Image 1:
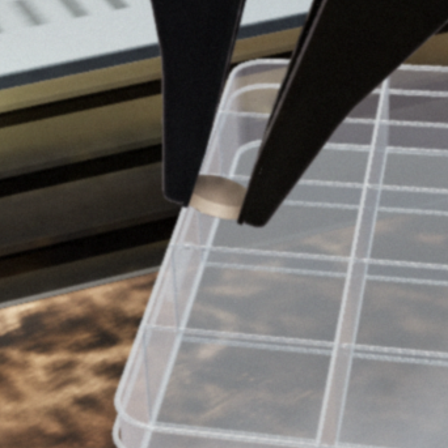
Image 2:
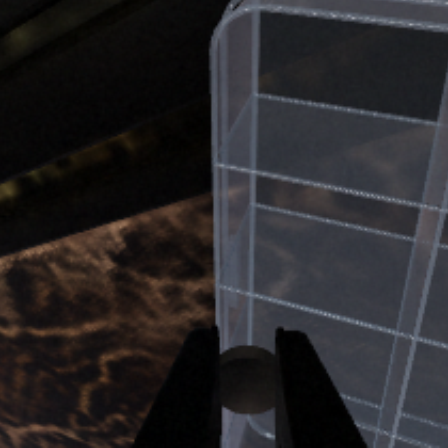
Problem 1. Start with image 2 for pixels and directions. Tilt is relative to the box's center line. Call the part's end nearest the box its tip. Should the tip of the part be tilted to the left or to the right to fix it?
The tip should be tilted to the right.
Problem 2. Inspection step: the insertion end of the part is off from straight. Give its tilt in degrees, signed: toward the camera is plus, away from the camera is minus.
-11.0°
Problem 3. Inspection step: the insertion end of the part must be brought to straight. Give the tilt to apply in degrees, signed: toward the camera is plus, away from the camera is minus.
11.0°
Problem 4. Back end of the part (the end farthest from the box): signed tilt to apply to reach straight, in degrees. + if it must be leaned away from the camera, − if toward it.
11.0°
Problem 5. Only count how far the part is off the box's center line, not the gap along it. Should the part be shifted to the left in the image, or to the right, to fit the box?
It should be shifted to the right.
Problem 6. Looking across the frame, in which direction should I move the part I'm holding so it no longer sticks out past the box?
To the right.
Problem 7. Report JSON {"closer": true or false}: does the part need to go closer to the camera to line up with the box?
{"closer": true}
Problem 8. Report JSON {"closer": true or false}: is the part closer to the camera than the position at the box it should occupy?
{"closer": false}
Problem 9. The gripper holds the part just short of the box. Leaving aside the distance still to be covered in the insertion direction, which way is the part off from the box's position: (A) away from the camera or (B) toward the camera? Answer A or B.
A
